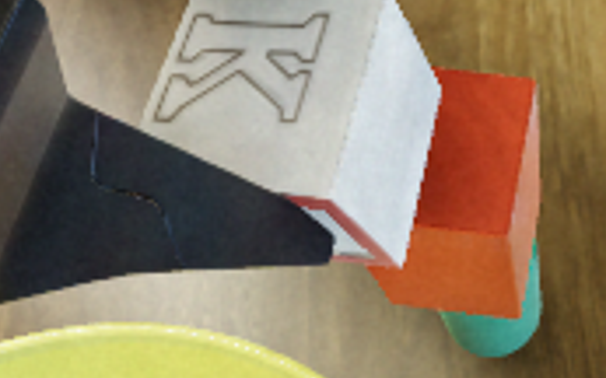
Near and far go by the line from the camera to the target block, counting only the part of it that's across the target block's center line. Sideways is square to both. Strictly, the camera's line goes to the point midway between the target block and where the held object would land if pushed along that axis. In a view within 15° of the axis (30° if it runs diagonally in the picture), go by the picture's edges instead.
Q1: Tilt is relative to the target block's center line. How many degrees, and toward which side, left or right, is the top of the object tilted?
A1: 7 degrees, left
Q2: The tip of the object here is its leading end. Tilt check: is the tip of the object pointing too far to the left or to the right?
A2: right
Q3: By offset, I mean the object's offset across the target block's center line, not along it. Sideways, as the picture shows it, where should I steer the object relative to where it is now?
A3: Further right
